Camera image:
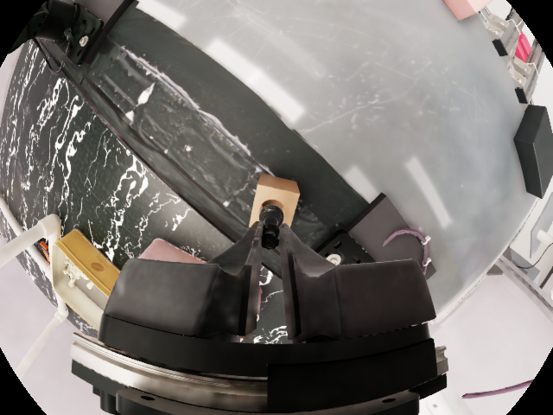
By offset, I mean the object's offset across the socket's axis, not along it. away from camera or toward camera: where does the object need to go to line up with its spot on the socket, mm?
away from camera, 8 mm
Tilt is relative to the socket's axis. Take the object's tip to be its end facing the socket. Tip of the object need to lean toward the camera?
No
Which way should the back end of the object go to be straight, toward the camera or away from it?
Toward the camera, by 3.3°.
